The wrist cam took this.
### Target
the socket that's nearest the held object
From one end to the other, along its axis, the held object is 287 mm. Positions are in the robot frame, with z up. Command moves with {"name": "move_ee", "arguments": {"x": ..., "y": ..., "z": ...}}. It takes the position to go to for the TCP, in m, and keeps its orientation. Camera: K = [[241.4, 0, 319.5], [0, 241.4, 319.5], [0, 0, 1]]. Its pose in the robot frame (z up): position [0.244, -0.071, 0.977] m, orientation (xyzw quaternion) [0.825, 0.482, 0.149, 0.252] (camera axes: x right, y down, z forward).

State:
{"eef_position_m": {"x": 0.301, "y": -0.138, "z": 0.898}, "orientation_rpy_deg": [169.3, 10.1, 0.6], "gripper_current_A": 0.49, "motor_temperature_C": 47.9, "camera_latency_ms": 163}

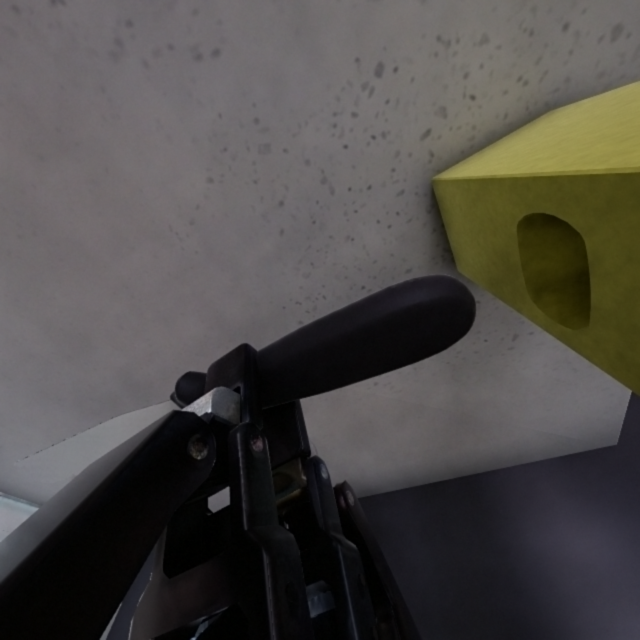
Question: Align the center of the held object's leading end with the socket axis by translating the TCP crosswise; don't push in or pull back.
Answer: {"name": "move_ee", "arguments": {"x": 0.291, "y": -0.138, "z": 0.913}}

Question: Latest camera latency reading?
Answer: 163 ms
